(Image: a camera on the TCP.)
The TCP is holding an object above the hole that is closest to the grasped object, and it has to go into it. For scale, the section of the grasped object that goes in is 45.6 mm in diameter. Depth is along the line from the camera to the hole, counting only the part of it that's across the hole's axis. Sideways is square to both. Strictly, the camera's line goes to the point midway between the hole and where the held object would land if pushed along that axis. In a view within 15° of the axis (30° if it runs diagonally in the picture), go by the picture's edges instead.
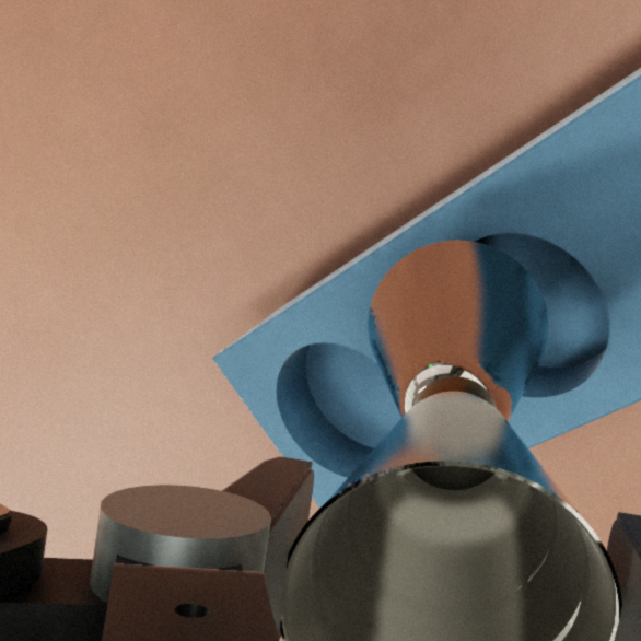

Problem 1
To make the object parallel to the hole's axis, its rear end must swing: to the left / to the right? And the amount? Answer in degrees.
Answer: 13 degrees left
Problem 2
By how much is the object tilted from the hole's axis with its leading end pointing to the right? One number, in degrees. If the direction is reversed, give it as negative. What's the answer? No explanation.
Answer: -13
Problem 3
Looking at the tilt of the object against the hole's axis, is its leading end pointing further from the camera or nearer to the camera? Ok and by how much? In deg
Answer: 19 degrees further
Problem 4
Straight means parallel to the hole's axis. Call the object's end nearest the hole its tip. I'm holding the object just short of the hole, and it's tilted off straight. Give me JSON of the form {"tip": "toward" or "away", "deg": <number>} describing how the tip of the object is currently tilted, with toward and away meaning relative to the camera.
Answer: {"tip": "away", "deg": 19}
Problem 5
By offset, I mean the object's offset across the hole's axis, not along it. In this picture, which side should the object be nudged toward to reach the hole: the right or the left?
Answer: It should be nudged toward the right.
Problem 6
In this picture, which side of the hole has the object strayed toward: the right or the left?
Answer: It has strayed toward the left.
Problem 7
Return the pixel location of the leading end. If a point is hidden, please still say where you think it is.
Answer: (457, 326)
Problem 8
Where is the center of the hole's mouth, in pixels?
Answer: (520, 317)
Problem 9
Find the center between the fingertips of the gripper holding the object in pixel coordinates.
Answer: (452, 554)
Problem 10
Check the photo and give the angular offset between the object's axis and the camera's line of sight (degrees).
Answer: 20
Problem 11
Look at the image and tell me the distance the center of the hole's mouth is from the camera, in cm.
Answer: 25.3 cm
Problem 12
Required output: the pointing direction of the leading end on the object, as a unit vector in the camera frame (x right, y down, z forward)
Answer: [0.06, -0.28, 0.96]
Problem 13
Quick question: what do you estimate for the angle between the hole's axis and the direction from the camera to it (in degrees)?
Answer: 32
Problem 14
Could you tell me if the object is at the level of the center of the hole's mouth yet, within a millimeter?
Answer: No
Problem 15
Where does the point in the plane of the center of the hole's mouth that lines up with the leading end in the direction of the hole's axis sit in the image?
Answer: (482, 300)
